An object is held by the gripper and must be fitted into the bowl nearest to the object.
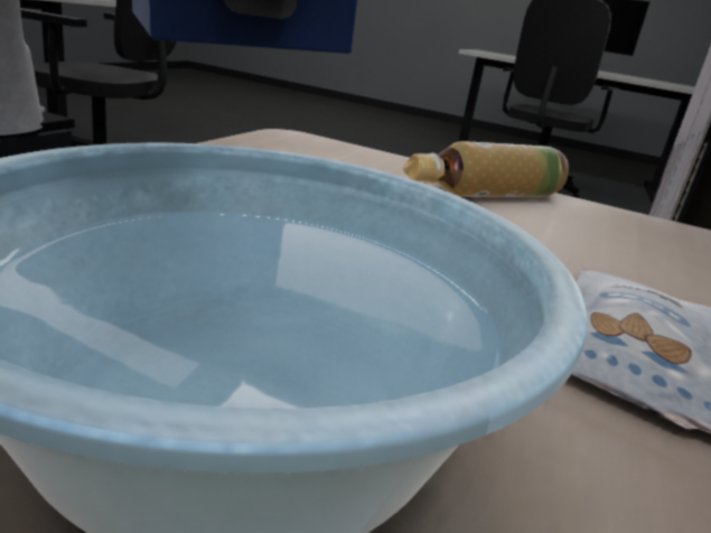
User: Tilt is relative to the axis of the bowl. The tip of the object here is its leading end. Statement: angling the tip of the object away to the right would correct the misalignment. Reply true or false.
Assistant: false

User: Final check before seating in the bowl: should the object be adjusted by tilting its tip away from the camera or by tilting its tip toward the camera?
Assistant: It should be adjusted by tilting its tip 3.6° toward the camera.

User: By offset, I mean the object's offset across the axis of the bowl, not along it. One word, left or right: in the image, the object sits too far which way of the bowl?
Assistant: left

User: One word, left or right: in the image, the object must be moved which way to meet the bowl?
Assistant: right

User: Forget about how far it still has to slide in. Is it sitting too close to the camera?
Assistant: No
